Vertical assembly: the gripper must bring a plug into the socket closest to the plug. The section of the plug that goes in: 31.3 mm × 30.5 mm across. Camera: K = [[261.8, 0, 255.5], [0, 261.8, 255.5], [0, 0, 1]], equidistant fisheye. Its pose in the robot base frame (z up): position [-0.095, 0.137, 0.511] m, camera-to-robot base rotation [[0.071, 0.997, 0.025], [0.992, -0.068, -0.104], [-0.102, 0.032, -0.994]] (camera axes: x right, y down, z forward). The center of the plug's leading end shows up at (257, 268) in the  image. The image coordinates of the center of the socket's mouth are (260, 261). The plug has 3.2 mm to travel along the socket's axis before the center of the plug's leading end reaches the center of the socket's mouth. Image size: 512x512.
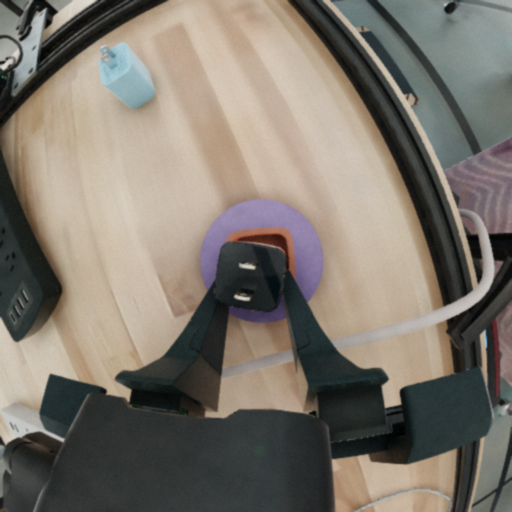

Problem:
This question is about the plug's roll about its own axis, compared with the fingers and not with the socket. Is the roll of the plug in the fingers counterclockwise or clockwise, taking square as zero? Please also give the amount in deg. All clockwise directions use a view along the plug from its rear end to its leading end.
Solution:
clockwise, 14 degrees

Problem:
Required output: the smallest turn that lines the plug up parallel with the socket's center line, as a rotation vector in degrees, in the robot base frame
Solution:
[0, -1, 0]

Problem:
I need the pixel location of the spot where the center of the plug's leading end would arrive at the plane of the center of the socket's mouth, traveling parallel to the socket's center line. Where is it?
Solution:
(257, 268)

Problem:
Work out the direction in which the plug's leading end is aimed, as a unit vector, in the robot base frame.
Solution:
[-0.02, 0.00, -1.00]

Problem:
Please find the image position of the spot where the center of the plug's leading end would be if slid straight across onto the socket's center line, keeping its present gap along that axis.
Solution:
(259, 262)

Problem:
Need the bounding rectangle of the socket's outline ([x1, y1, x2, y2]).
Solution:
[230, 231, 290, 291]

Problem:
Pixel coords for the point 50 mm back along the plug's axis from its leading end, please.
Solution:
(245, 280)

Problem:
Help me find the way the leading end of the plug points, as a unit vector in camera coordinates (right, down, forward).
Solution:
[0.10, -0.05, 0.99]

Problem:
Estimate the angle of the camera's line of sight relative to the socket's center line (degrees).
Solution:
6 degrees

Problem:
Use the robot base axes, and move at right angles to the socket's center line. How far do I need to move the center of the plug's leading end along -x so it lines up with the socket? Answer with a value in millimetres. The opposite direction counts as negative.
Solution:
4

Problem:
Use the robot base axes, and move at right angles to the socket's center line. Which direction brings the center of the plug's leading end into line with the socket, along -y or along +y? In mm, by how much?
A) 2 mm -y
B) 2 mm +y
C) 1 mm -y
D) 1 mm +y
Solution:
B

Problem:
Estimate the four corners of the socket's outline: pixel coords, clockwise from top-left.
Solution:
(230, 236), (287, 231), (290, 287), (234, 291)

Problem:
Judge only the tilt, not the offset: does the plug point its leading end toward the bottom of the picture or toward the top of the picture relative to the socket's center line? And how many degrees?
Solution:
up, 1 degree

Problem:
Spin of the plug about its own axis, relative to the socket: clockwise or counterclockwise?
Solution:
clockwise

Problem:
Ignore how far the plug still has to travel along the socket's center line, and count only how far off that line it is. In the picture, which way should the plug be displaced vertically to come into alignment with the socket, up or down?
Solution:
Up

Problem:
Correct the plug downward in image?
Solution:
No
